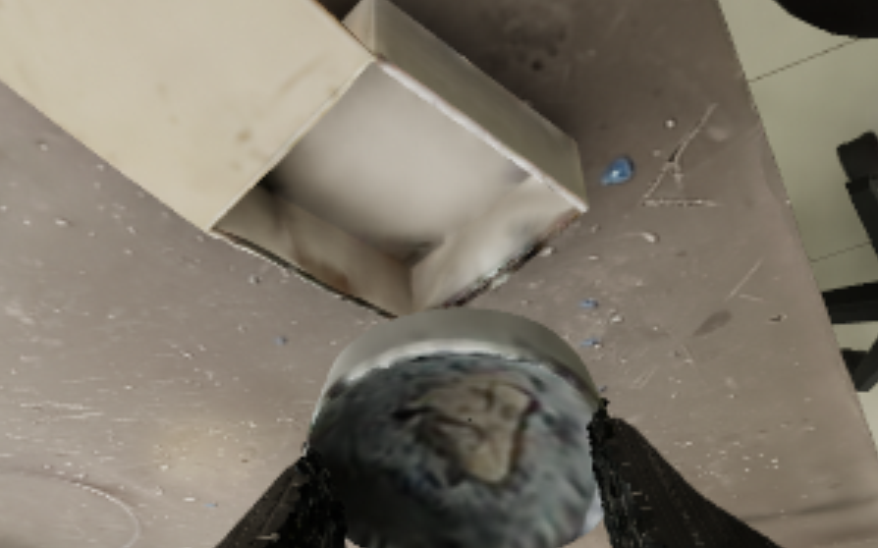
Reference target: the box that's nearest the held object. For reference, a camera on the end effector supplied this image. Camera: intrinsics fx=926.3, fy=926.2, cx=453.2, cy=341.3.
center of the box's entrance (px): (396, 217)
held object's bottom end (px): (463, 415)
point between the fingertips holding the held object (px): (463, 458)
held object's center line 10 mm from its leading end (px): (465, 455)
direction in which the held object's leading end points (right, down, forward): [-0.02, -0.59, 0.81]
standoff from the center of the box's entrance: 39.5 mm
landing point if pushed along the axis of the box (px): (452, 243)
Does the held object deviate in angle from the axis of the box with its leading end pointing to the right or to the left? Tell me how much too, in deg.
right, 2 degrees
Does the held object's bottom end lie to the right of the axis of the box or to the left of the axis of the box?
right
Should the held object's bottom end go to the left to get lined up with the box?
yes
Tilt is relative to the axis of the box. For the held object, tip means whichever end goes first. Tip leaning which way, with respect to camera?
Away from the camera.
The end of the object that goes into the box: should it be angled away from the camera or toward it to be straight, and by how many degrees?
Toward the camera, 19°
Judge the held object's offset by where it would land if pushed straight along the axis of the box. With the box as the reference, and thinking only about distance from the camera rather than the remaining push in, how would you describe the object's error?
Further from the camera than the target
